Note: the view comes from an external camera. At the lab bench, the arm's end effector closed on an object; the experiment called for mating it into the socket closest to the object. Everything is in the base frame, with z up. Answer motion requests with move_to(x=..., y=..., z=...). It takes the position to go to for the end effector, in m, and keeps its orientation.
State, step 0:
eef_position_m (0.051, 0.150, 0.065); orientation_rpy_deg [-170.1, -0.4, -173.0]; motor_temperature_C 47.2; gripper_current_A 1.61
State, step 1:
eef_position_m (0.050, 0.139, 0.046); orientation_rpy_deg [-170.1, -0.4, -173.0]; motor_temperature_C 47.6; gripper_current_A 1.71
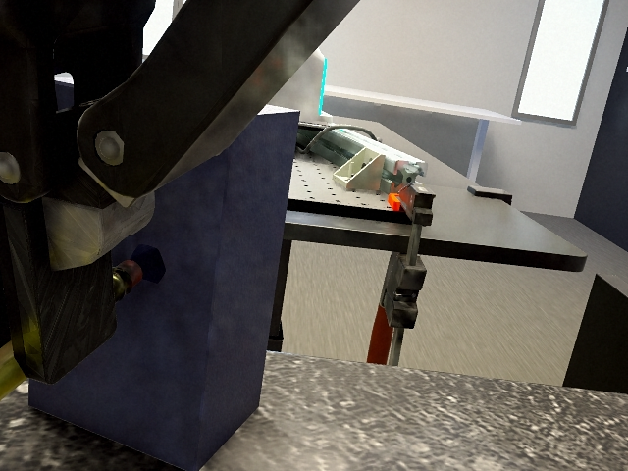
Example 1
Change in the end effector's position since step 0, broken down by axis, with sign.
(-0.001, -0.011, -0.019)
